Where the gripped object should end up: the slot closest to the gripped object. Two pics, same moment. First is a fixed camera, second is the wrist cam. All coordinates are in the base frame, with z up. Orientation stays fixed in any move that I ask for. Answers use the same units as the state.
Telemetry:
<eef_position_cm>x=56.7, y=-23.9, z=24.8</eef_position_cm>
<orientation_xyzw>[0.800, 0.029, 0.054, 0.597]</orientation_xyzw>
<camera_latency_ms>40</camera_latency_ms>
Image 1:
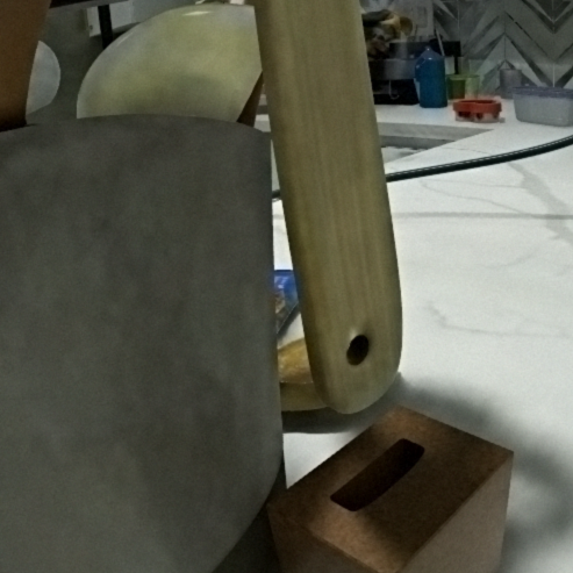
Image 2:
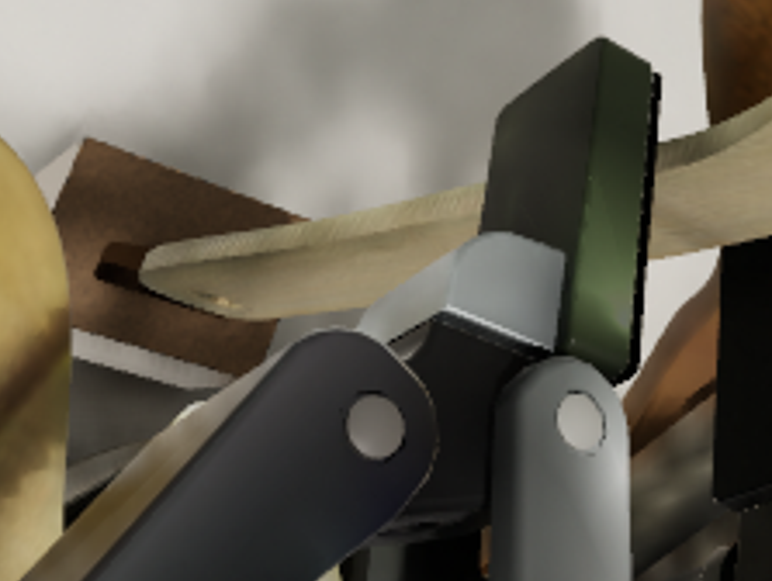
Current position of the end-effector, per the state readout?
x=56.7, y=-23.9, z=24.8
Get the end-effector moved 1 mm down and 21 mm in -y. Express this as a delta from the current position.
x=0.0, y=-2.1, z=-0.1
